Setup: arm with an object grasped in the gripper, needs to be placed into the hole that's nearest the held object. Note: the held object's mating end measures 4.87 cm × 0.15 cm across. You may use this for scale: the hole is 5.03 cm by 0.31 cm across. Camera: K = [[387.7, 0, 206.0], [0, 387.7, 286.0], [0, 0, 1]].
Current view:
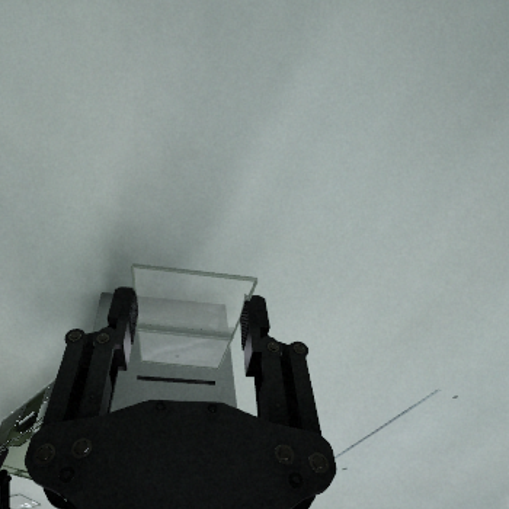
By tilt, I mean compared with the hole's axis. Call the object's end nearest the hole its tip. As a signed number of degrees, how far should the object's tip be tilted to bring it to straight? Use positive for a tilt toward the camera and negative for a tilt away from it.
+18°

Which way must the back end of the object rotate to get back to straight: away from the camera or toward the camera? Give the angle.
Away from the camera, 18°

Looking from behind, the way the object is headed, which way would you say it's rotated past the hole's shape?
Clockwise.

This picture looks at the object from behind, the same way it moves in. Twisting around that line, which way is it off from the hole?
Clockwise.

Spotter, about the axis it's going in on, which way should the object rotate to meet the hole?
Counterclockwise

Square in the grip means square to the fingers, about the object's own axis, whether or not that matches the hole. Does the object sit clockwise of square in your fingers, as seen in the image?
Yes

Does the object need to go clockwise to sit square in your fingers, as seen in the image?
No

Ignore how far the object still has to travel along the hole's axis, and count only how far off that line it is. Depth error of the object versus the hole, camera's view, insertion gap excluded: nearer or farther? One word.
farther
